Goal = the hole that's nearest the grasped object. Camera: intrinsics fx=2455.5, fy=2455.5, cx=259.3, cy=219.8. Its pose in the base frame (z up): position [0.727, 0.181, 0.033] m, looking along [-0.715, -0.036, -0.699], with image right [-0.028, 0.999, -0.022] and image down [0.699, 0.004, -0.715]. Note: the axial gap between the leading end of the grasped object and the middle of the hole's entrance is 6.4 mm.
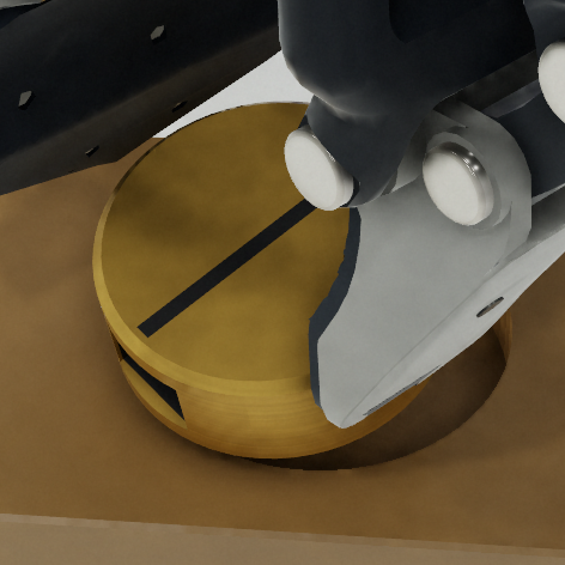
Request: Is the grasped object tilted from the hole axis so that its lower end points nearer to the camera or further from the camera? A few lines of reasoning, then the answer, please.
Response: Lower end at (283, 313)
10 mm back along its center line: (273, 266)
If it were straight, that would be at (282, 253)
The difference has a component of 11.4 px nearer to the camera
At about 6.24 px/mm, that's 11.4 / 6.24 = 1.8 mm
Its top leans asin(1.8 / 10) = 10° that way, so its lower end points further from the camera
Answer: further

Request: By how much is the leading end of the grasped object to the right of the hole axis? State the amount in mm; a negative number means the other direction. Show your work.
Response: Lower end at (283, 313), hole at (320, 322)
Gap along the axis ≈ 6.4 mm
Pushed straight in, it lands at (284, 351)
Its miss has a component of 35.8 px to the left
Scale that way ≈ 8.37 px/mm
Offset = 35.8 / 8.37 = 4.3 mm
Answer: -4.3

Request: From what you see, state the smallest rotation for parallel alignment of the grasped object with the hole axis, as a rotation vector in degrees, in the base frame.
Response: [-6, -11, 0]

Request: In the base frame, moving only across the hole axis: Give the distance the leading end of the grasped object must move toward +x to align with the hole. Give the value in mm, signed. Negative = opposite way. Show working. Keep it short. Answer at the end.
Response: Move to the right ≈ 4.3 mm, along [-0.03, 1.00, 0.00]
Move further from the camera ≈ 4.5 mm, along [-1.00, -0.03, 0.00]
x: 4.3 × -0.03 + 4.5 × -1.0 = -4.6 mm
Answer: -4.6

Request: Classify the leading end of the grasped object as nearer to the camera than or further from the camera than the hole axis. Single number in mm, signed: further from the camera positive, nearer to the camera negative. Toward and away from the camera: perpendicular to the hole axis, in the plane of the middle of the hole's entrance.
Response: -4.5

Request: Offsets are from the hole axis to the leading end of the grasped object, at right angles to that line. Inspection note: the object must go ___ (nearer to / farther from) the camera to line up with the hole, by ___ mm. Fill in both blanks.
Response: Farther from, 4.5 mm

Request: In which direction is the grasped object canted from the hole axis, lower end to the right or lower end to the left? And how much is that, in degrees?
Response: 6° right

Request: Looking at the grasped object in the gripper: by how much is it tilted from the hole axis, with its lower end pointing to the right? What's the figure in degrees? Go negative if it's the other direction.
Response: +6

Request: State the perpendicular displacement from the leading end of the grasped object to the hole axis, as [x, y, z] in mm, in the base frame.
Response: [-4.6, 4.2, 0.0]
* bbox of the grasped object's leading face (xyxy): [115, 175, 453, 463]
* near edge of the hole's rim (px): (323, 470)
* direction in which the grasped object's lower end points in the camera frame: [0.13, 0.57, 0.81]
